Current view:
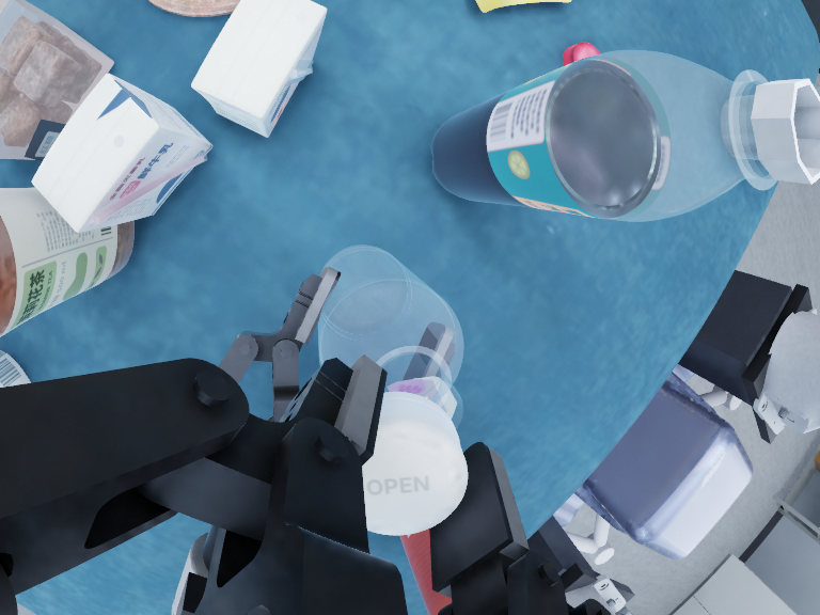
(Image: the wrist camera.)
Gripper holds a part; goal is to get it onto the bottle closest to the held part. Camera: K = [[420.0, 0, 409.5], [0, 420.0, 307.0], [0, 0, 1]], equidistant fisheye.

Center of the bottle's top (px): (410, 388)
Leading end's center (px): (395, 449)
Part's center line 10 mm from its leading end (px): (396, 469)
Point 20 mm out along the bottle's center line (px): (425, 418)
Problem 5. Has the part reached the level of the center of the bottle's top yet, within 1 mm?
No
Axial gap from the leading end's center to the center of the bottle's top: 35 mm
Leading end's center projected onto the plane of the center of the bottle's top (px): (375, 389)
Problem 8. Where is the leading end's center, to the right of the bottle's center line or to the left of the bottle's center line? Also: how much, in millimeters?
11 mm left
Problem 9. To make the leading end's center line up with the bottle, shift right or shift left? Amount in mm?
11 mm right
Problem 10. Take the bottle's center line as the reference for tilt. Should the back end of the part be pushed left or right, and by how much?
Right, 6°
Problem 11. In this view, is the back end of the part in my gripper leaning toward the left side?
Yes
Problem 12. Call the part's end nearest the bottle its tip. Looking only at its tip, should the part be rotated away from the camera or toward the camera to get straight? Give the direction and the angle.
Toward the camera, 9°
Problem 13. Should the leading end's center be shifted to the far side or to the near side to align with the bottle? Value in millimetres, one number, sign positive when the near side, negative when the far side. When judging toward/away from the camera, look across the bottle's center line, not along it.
-5
